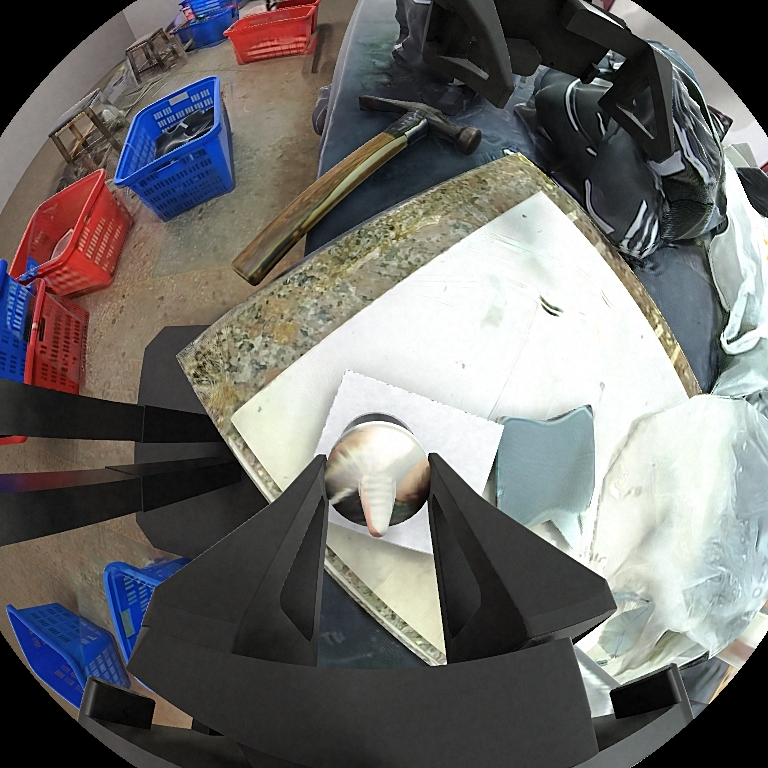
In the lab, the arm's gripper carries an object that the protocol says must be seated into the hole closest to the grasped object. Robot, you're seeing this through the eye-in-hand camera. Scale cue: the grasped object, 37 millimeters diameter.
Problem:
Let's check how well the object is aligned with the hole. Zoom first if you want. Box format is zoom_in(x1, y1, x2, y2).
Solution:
zoom_in(250, 350, 460, 560)
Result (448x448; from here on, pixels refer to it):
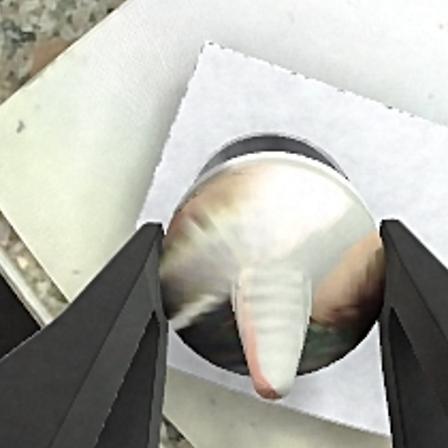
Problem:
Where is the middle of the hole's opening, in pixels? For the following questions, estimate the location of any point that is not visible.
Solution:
[269, 220]
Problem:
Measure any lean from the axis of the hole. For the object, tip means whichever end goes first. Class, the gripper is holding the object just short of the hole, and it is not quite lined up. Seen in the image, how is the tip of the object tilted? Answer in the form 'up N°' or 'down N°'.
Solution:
up 18°
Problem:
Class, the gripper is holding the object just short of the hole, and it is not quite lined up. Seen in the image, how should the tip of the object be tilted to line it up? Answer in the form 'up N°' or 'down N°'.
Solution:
down 18°
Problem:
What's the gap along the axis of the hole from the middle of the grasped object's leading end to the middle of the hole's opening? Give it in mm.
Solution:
Unclear from nearly end-on: probably 20 to 36 mm. A look from the side would help.
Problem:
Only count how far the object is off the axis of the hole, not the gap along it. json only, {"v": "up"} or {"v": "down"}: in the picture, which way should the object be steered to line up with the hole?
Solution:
{"v": "up"}
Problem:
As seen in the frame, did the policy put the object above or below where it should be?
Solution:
Below
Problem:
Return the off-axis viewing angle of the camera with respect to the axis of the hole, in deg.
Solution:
4
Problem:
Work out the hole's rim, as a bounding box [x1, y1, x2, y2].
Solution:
[181, 132, 357, 306]
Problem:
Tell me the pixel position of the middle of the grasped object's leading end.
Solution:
[272, 251]
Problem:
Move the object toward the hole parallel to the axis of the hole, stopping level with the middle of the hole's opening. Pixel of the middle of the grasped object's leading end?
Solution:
[270, 238]
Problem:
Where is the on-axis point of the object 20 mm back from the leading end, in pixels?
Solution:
[272, 305]
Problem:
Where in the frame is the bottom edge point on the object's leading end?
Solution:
[272, 340]
